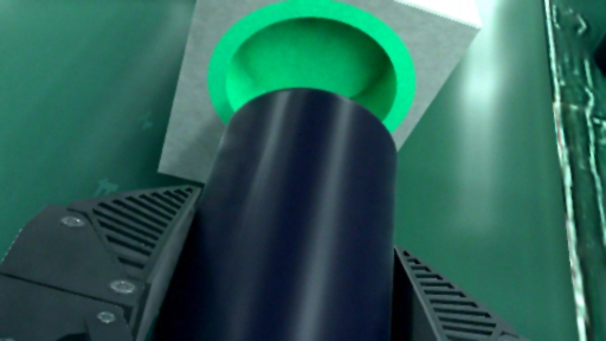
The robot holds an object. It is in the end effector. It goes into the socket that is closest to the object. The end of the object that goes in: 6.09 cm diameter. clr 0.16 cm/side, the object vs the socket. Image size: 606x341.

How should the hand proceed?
Swing the object's rear end 6° right, pivoting on its leading end. Shift the object 5 mm to the near side. Then push it straight in.
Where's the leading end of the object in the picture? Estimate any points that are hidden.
[309, 156]
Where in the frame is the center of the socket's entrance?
[310, 91]
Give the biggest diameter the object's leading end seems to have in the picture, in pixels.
176
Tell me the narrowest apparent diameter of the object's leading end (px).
125
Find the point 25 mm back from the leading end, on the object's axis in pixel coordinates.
[298, 211]
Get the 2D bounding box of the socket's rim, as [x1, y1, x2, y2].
[225, 17, 397, 150]
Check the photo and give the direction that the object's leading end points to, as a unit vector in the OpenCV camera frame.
[0.15, -0.71, 0.69]
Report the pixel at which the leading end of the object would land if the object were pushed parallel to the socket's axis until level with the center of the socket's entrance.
[311, 100]
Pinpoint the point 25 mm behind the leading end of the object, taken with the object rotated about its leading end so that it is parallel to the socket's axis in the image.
[307, 213]
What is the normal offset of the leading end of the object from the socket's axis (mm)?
5
